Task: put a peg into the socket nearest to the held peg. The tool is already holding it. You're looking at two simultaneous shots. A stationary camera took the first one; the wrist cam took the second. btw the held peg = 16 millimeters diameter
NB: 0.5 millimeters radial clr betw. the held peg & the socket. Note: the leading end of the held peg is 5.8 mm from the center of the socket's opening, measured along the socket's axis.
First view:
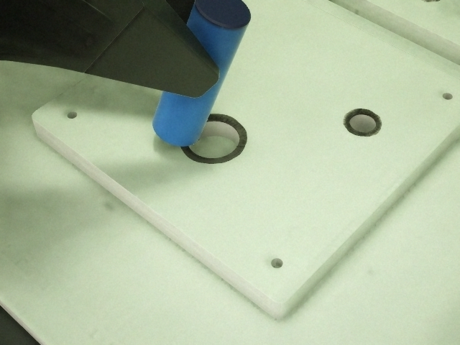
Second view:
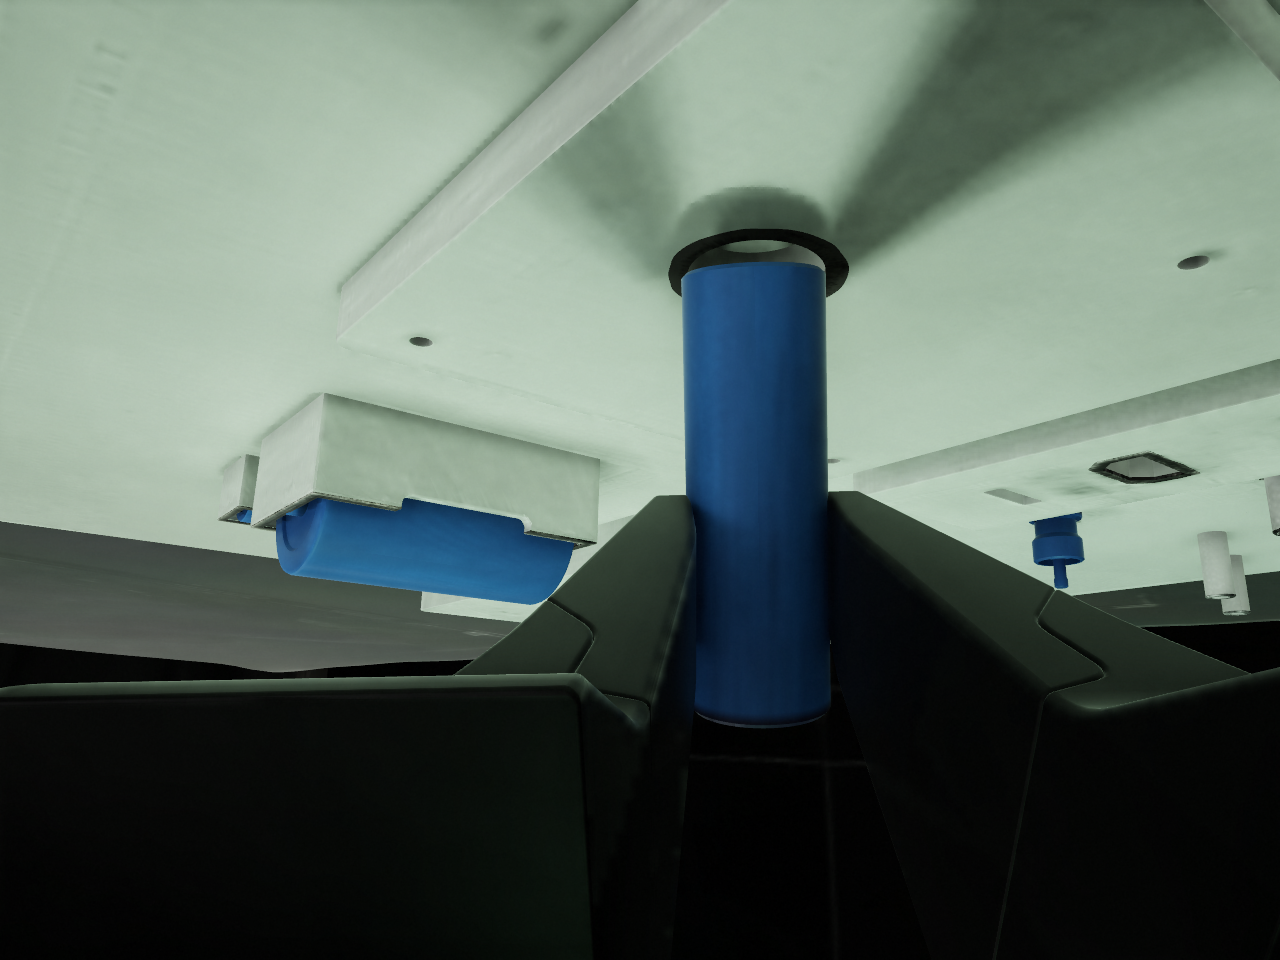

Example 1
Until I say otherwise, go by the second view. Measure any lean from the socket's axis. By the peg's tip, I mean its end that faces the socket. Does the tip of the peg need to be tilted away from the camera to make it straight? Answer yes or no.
yes
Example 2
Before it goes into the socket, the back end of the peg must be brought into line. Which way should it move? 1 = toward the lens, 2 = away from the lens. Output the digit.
1
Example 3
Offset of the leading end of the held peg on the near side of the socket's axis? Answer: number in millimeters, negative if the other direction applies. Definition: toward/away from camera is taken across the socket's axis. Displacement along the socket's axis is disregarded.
11.6
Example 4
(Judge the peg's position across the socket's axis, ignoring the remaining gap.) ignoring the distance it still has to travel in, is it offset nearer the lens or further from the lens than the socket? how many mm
nearer the lens, 11.6 mm
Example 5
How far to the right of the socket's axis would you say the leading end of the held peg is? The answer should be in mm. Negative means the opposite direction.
-0.4
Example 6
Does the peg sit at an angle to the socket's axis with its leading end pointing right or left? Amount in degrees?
0°
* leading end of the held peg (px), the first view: [176, 128]
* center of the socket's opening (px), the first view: [213, 138]
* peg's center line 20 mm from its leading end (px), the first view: [193, 83]
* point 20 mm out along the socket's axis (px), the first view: [210, 93]
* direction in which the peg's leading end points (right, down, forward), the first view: [-0.31, 0.63, 0.71]
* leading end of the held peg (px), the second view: [752, 272]
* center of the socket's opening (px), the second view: [755, 275]
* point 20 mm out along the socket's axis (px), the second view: [757, 427]
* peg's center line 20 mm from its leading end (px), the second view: [755, 451]
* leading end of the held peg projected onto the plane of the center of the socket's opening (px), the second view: [752, 226]
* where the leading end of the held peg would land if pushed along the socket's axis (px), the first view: [177, 140]
